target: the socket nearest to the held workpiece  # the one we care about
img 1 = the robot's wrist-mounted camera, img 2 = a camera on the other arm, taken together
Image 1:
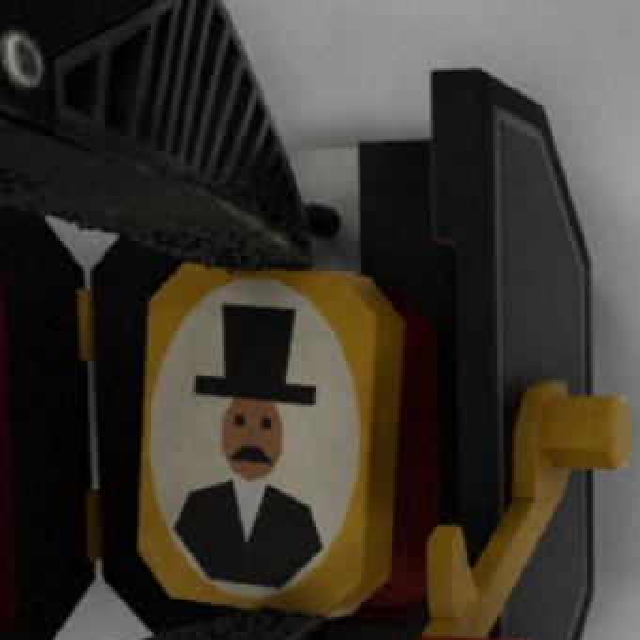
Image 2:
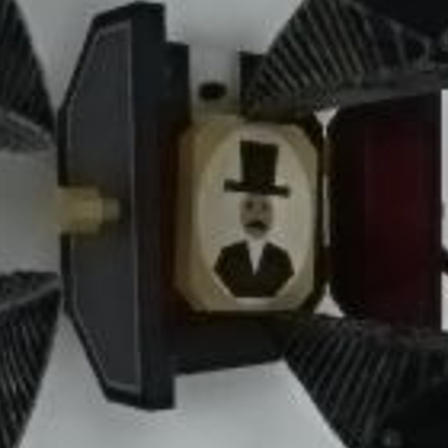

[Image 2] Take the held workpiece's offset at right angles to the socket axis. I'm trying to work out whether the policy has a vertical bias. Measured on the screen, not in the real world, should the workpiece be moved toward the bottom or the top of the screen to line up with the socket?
Bottom

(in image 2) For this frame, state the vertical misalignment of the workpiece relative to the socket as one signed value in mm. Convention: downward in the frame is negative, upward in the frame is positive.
+2.4 mm

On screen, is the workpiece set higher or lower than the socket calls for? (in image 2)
higher

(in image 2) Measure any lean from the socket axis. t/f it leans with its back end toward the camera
true

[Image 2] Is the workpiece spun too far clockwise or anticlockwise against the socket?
clockwise

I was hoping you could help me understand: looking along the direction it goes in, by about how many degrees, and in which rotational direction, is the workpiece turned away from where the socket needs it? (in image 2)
5° clockwise

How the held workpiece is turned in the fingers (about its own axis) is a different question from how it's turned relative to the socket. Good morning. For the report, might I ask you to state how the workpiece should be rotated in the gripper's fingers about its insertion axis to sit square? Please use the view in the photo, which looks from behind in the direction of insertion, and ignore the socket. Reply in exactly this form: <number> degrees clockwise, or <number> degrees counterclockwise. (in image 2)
6 degrees counterclockwise

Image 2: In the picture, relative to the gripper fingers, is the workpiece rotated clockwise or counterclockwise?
It's rotated clockwise.

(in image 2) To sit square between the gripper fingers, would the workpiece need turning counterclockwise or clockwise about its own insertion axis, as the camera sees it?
Counterclockwise
